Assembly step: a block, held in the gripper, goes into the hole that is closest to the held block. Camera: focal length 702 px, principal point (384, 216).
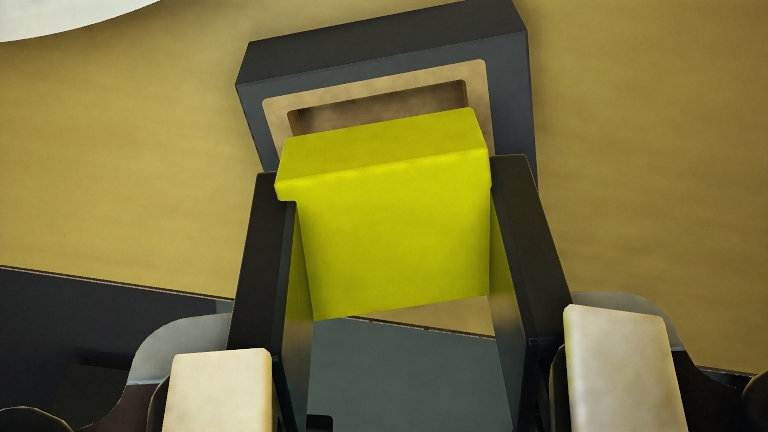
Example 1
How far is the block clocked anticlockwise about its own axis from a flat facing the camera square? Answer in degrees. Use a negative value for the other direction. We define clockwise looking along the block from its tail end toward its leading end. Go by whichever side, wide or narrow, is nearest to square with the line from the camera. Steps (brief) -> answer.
Across its leading end, its midline runs from (301, 204) to (480, 175)
Square to the camera, that would run from (300, 195) to (481, 183)
So it's rolled about 6° anticlockwise
So: +6
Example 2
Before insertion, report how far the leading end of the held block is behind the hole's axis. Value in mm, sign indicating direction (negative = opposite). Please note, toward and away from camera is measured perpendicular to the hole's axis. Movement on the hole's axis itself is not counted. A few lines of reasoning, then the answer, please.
Leading end at (390, 189), hole at (388, 159)
Gap along the axis ≈ 11.2 mm
Pushed straight in, it lands at (388, 156)
Its miss has a component of 2.4 px toward the viewer
Scale that way ≈ 4.6 px/mm
Offset = 2.4 / 4.6 = 0.5 mm
So: -0.5
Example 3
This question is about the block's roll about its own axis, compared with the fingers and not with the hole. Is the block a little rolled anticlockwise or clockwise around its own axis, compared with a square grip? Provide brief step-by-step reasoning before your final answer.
Across its leading end, its midline runs from (301, 204) to (480, 175)
Square in the fingers, that would run from (300, 196) to (481, 183)
So it's rolled about 6° anticlockwise
So: anticlockwise
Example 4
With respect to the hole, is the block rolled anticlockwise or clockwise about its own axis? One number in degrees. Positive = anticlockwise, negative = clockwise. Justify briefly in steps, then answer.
Across its leading end, its midline runs from (301, 204) to (480, 175)
Matched to the hole, that would run from (302, 205) to (480, 173)
So it's rolled about 1° clockwise
So: -1
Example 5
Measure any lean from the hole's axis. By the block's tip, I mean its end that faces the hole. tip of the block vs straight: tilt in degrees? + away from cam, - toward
+6°
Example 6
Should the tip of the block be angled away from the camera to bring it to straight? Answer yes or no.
no
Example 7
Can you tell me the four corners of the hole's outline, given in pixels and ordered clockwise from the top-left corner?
(285, 111), (465, 78), (481, 202), (320, 229)
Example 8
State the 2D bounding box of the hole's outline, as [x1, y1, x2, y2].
[285, 78, 481, 229]
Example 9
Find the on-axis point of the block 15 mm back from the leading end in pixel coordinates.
(393, 234)
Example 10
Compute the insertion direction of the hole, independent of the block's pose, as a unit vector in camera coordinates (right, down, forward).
[-0.03, -0.58, 0.81]
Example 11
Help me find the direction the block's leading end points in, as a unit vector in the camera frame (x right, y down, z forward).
[-0.02, -0.50, 0.87]
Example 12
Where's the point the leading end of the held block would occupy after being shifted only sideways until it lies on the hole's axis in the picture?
(390, 192)
